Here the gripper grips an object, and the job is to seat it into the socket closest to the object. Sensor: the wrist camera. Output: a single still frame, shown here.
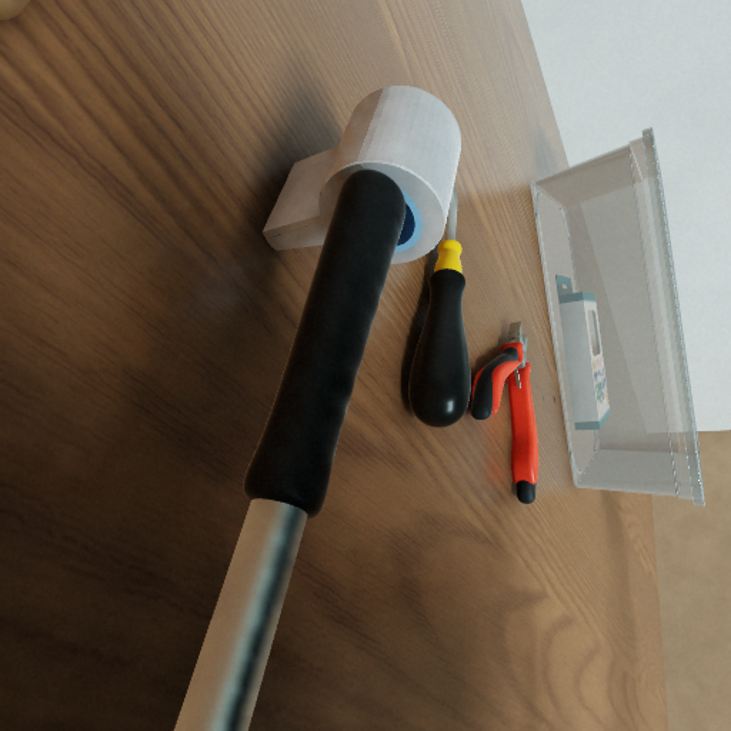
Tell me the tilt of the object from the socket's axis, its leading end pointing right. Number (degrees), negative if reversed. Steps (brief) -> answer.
Leading end at (376, 192)
50 mm back along its center line: (327, 350)
If it were straight, that would be at (327, 347)
The difference has a component of 1.4 px right
At about 4.76 px/mm, that's 1.4 / 4.76 = 0.3 mm
Its rear end leans asin(0.3 / 50) = 0° that way
Answer: 0

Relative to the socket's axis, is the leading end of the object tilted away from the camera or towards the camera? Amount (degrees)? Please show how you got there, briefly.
If it were straight, the object would be seen about 40° from end-on
It's seen about 42° from end-on
Its rear end leans 42 - 40 = 2° away from the camera, so its leading end points towards the camera
Answer: towards, 2°

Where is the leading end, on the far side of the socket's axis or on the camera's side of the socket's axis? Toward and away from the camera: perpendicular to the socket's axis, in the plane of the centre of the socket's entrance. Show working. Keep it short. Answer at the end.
Leading end at (376, 192), socket at (380, 218)
Gap along the axis ≈ 0.5 mm
Pushed straight in, it lands at (377, 191)
Its miss has a component of 24.3 px towards the camera
Scale that way ≈ 2.92 px/mm
Offset = 24.3 / 2.92 = 8.3 mm
Answer: camera's side
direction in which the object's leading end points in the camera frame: [0.22, -0.84, 0.50]
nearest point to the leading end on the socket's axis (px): (380, 219)
